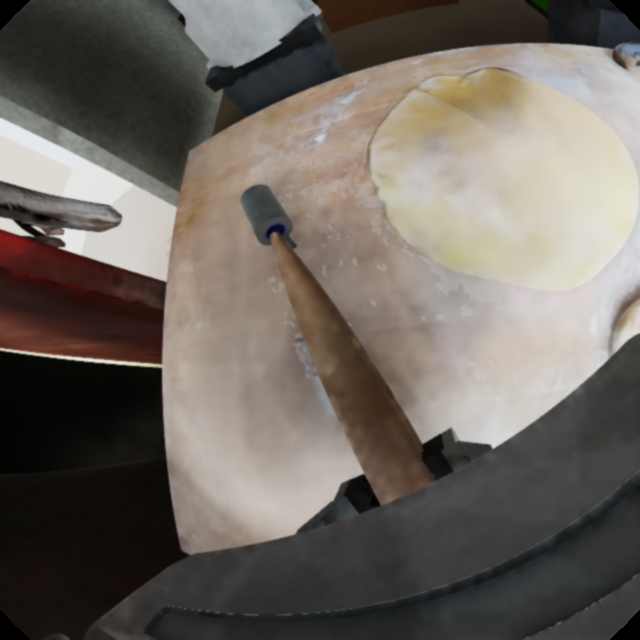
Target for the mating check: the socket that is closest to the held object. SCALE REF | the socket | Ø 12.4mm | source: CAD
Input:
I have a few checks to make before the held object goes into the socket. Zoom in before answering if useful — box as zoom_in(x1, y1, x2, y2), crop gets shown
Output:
zoom_in(220, 200, 320, 300)
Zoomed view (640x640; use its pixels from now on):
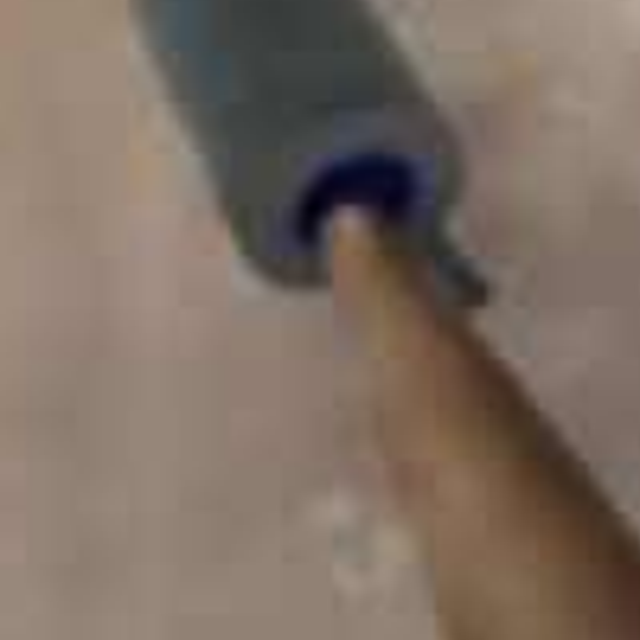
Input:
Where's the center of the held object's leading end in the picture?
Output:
(345, 219)
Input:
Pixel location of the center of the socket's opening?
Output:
(355, 204)
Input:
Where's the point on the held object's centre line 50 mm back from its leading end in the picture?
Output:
(558, 620)
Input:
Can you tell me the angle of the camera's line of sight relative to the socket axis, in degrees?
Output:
50°
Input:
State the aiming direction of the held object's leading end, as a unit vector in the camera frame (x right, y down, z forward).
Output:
[-0.43, -0.80, 0.42]
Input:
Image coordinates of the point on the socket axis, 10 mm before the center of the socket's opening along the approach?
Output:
(395, 273)
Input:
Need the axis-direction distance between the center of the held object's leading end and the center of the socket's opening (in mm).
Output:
3 mm
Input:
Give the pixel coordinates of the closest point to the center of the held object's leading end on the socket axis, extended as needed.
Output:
(367, 224)
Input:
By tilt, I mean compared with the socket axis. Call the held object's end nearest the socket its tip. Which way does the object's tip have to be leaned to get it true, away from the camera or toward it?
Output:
Toward
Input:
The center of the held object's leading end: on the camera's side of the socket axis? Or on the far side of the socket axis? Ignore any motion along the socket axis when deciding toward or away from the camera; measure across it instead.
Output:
Camera's side
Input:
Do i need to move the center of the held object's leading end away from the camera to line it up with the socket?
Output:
Yes
